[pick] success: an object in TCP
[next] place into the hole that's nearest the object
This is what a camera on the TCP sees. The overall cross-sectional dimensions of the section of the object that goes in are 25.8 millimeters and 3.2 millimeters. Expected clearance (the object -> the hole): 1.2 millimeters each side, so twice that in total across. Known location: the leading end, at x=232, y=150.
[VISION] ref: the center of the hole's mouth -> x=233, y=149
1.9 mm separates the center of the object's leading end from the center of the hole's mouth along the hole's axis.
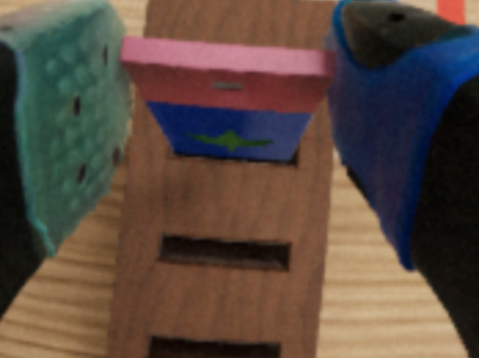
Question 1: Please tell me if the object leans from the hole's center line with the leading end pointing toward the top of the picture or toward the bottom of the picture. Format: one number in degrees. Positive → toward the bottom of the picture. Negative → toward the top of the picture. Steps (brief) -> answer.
Leading end at x=232, y=150
50 mm back along its center line: x=229, y=102
If it were straight, that would be at x=256, y=140
The difference has a component of 38.6 px toward the top of the picture
At about 6.38 px/mm, that's 38.6 / 6.38 = 6.1 mm
Its rear end leans asin(6.1 / 50) = 7° that way, so its leading end points toward the bottom of the picture
Answer: 7
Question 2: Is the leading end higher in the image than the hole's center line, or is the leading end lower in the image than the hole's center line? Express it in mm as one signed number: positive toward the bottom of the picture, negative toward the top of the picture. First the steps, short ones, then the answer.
Leading end at x=232, y=150, hole at x=233, y=149
Gap along the axis ≈ 1.9 mm
Pushed straight in, it lands at x=231, y=150
Its miss has a component of 1.2 px toward the bottom of the picture
Scale that way ≈ 4.35 px/mm
Offset = 1.2 / 4.35 = 0.3 mm
Answer: 0.3
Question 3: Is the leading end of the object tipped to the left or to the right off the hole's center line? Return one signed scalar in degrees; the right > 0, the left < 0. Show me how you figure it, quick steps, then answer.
Leading end at x=232, y=150
50 mm back along its center line: x=229, y=102
If it were straight, that would be at x=256, y=140
The difference has a component of 25.5 px to the left
At about 6.53 px/mm, that's 25.5 / 6.53 = 3.9 mm
Its rear end leans asin(3.9 / 50) = 4° that way, so its leading end points to the right
Answer: 4
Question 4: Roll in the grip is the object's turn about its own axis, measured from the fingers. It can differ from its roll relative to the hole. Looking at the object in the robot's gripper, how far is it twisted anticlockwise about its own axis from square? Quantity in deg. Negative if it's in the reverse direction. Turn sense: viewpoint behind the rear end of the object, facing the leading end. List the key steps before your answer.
Across its leading end, its midline runs from x=174, y=144 to x=290, y=153
Square in the fingers, that would run from x=173, y=150 to x=290, y=148
So it's rolled about 6° clockwise
Answer: -6
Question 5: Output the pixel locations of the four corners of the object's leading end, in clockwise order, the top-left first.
x=175, y=138, x=291, y=147, x=290, y=160, x=173, y=151
